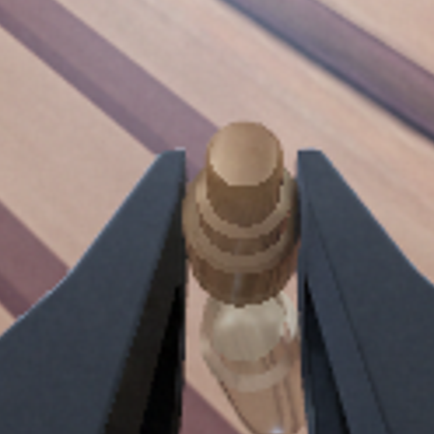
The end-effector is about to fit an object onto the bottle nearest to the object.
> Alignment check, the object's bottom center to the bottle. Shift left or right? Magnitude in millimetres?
0.3 mm left

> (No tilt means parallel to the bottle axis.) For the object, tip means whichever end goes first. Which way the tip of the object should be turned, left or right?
It should be turned to the right.

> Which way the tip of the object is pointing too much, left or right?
It points too much to the left.
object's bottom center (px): [243, 247]
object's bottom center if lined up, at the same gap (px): [240, 304]
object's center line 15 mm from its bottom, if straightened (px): [231, 208]

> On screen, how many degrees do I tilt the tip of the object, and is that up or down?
1.6°, up

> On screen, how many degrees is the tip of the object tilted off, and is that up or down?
1.6°, down
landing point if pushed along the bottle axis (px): [247, 260]

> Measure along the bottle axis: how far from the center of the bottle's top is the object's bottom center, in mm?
Can't tell exactly from nearly end-on: about 0 to 10 mm. A side view would settle it.

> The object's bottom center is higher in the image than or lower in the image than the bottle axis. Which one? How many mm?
6.7 mm higher

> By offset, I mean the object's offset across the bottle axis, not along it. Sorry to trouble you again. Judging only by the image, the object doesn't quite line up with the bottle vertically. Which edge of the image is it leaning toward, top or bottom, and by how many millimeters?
Top, 6.7 mm
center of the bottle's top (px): [244, 315]
